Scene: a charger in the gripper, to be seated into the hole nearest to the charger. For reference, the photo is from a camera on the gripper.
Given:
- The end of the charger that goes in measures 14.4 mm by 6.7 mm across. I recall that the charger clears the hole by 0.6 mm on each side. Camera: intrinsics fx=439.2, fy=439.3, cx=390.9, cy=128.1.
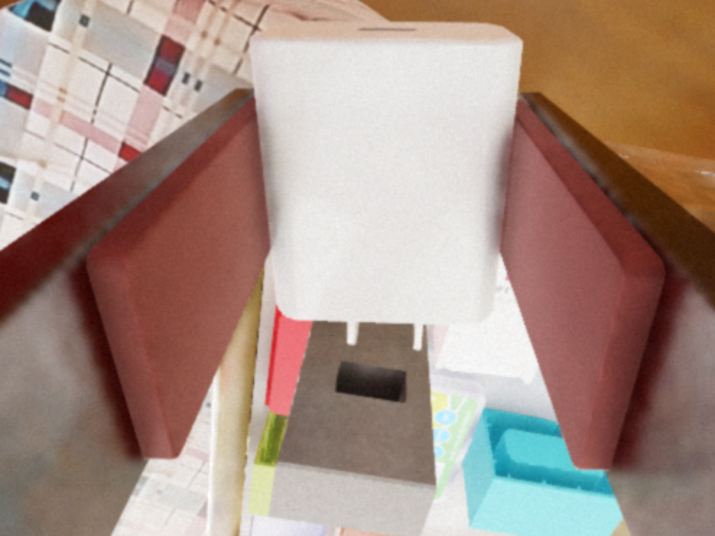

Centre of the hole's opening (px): (371, 381)
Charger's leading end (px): (385, 341)
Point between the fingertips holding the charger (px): (386, 161)
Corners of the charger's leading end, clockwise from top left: (351, 329), (421, 333), (420, 355), (347, 351)
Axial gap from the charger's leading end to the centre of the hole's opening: 17 mm
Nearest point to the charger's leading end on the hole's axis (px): (385, 323)
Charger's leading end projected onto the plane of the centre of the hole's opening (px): (370, 400)
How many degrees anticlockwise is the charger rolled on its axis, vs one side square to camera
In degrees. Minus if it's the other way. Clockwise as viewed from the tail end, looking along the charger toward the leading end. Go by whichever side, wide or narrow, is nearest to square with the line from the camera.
-4.7
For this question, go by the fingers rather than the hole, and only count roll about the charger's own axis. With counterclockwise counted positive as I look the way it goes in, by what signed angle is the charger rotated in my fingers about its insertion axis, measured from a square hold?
-3.2°
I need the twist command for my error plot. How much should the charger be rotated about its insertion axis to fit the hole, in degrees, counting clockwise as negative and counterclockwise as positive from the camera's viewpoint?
2.6°
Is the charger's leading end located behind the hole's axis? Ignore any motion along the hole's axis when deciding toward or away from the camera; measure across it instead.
No
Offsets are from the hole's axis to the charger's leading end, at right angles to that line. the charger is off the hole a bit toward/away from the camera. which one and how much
toward, 5 mm
